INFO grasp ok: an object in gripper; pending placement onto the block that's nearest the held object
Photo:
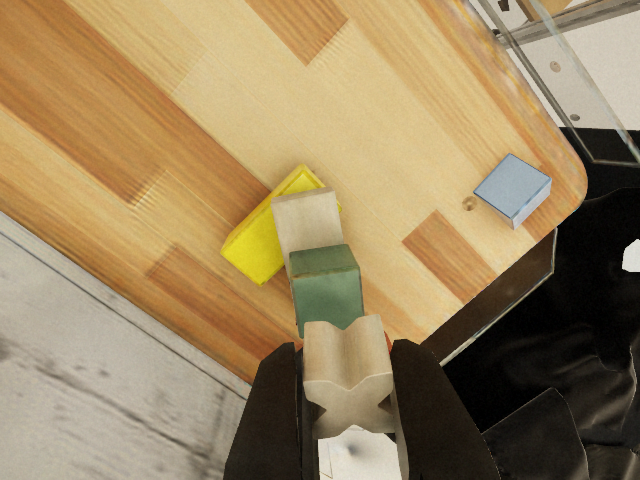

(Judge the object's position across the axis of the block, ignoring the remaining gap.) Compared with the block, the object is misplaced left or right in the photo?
Right

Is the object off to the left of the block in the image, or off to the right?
It's off to the right.

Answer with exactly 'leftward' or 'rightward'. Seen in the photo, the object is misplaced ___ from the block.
rightward

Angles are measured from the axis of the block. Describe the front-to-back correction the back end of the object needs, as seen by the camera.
Leaning toward the camera

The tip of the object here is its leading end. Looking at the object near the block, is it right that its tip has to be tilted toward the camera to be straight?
No

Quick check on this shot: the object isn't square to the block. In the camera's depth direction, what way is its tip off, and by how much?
Toward the camera, 8°

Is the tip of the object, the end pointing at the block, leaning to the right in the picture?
Yes

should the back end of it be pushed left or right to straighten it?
right

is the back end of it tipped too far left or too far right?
left
